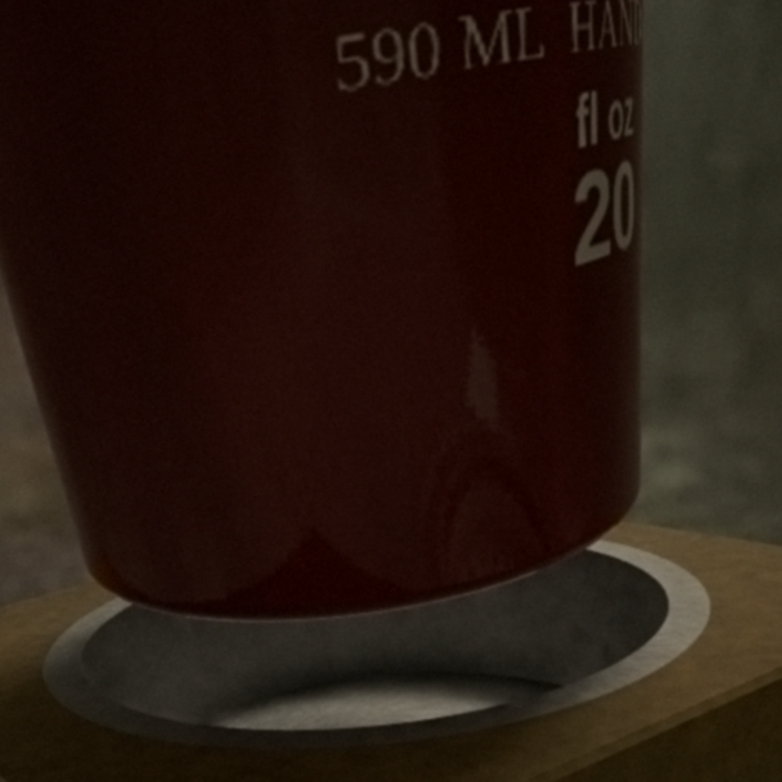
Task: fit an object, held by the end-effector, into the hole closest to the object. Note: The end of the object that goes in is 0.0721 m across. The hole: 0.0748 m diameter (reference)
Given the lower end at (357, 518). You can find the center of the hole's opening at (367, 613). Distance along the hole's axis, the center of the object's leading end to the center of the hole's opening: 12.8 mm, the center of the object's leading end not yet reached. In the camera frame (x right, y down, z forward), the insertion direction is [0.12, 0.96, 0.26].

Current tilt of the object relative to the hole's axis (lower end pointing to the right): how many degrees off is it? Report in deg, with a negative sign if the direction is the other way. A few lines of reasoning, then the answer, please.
Lower end at (357, 518)
50 mm back along its center line: (298, 105)
If it were straight, that would be at (311, 104)
The difference has a component of 13.2 px to the left
At about 8.68 px/mm, that's 13.2 / 8.68 = 1.5 mm
Its back end leans asin(1.5 / 50) = 2° that way, so its lower end points to the right
Answer: 2
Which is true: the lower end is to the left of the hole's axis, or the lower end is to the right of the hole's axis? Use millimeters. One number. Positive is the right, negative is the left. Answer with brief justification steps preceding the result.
Lower end at (357, 518), hole at (367, 613)
Gap along the axis ≈ 12.8 mm
Pushed straight in, it lands at (368, 614)
Its miss has a component of 0.6 px to the right
Scale that way ≈ 7.71 px/mm
Offset = 0.6 / 7.71 = 0.1 mm
Answer: 0.1
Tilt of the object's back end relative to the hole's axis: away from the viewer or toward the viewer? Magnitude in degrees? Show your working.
If it were straight, the object would be seen about 77° from end-on
It's seen about 72° from end-on
Its back end leans 77 - 72 = 5° toward the viewer, so its lower end points away from the viewer
Answer: toward, 5°
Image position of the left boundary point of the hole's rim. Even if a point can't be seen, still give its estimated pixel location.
(85, 644)
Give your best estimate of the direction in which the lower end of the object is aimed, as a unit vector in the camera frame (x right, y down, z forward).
[0.16, 0.93, 0.33]
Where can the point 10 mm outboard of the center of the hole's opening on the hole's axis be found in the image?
(359, 539)
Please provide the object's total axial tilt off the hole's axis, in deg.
5°
